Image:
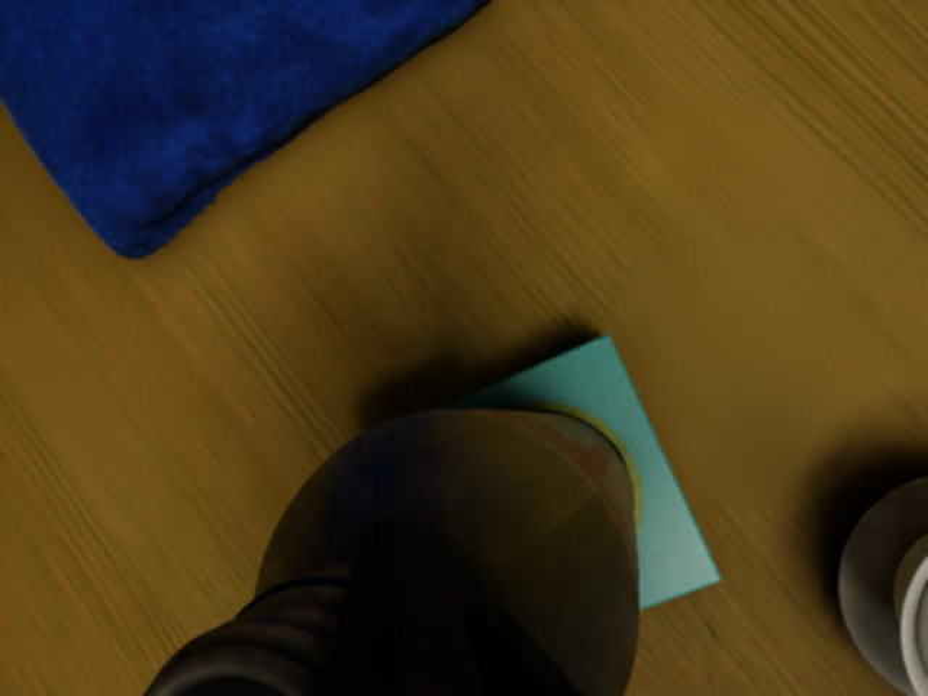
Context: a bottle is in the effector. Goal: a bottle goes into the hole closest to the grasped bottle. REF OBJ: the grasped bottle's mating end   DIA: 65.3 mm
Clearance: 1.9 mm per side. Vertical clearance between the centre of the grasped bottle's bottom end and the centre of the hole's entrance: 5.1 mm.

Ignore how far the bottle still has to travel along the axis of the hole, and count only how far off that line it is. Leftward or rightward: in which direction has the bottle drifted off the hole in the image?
Rightward
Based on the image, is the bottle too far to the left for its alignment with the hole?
No
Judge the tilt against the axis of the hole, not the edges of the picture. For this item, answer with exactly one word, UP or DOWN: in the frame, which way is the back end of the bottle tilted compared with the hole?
UP
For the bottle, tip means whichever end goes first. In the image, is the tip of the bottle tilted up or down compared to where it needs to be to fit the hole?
down
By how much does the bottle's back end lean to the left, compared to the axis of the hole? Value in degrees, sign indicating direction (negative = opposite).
+5
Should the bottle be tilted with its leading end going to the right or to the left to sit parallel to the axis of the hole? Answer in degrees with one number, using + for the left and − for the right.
+5
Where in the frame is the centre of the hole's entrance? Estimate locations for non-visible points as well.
(543, 498)
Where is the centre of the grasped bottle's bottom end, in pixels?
(545, 498)
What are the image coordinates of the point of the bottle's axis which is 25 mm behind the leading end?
(535, 508)
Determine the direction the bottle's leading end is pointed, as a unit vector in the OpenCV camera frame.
[0.26, 0.10, 0.96]
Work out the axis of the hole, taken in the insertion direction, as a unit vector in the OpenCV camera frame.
[0.17, 0.01, 0.98]
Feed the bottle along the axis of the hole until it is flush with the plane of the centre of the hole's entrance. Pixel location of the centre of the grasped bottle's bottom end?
(545, 495)
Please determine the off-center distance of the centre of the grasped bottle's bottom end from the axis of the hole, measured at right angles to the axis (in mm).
1.3
